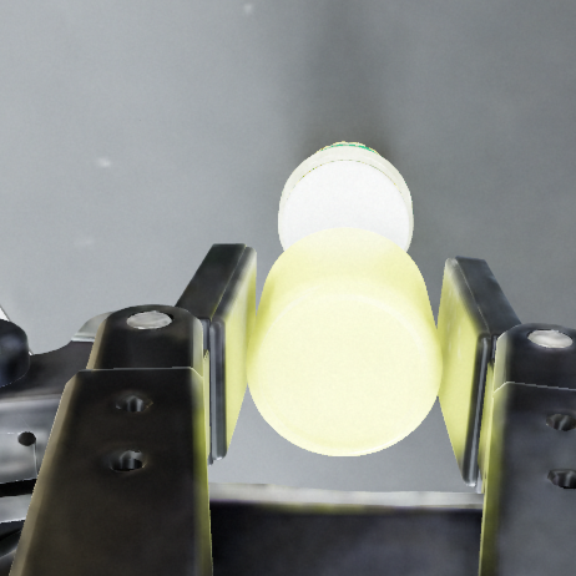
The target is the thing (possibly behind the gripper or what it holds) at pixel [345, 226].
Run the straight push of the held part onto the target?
Not yet. Swing the held part's back end 8° up in the image, pivoting on its leading end. Shift the held part 14.1 mm up in the image. Then guide it straight on.
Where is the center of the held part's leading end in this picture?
(344, 307)
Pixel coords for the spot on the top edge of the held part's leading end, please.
(344, 226)
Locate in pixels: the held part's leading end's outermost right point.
(428, 307)
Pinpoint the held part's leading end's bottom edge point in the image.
(345, 383)
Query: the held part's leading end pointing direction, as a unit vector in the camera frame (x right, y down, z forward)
[-0.01, -0.33, 0.95]
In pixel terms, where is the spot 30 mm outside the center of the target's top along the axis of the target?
(345, 246)
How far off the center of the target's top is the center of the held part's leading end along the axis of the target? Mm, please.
Unclear when looking along the axis: probably 0 to 13 mm. A look from the side would help.
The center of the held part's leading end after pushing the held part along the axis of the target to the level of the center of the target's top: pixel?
(345, 297)
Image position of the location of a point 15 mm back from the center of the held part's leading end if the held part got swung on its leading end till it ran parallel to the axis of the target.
(344, 325)
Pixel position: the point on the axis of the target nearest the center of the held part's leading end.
(345, 231)
